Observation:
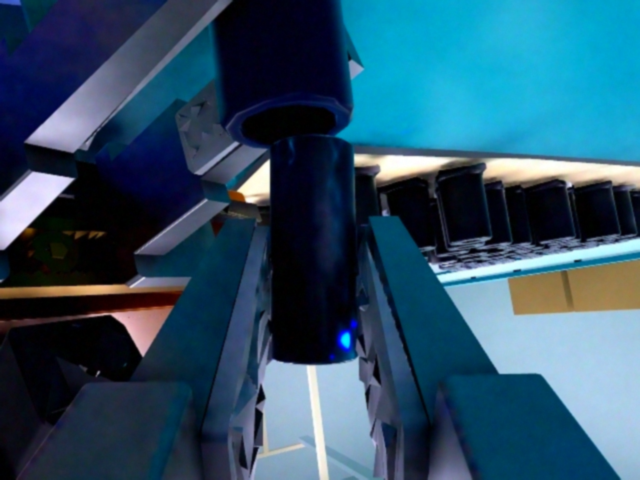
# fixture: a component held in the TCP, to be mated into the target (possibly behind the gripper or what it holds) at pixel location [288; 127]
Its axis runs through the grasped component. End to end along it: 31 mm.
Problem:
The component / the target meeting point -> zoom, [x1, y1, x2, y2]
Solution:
[110, 50, 500, 440]
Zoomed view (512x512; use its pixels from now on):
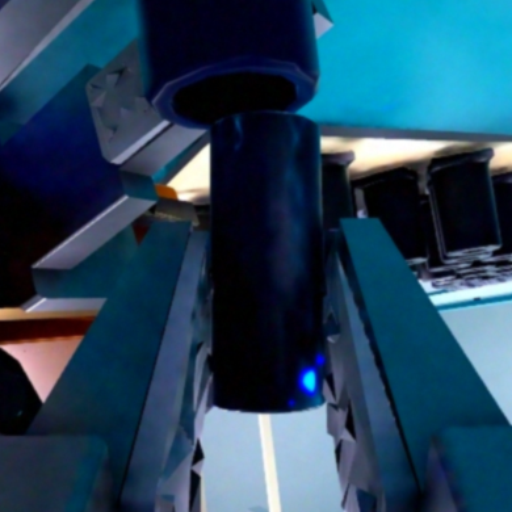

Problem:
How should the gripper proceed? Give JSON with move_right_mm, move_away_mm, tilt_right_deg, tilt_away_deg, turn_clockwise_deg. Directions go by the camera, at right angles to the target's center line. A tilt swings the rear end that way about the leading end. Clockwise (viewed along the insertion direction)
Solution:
{"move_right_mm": -3.0, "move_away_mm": -3.2, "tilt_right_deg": 6, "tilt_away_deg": -2, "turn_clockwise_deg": 0}

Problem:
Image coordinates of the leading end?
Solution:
(265, 127)

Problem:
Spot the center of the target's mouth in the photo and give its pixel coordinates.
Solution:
(234, 101)

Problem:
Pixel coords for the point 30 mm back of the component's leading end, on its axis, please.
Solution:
(269, 395)

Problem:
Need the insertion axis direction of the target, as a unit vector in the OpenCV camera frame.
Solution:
[-0.12, -0.98, 0.15]

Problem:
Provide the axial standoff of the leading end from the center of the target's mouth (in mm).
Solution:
2.2 mm

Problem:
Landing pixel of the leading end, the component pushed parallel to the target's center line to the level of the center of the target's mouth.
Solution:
(262, 109)

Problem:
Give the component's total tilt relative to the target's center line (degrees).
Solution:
7°
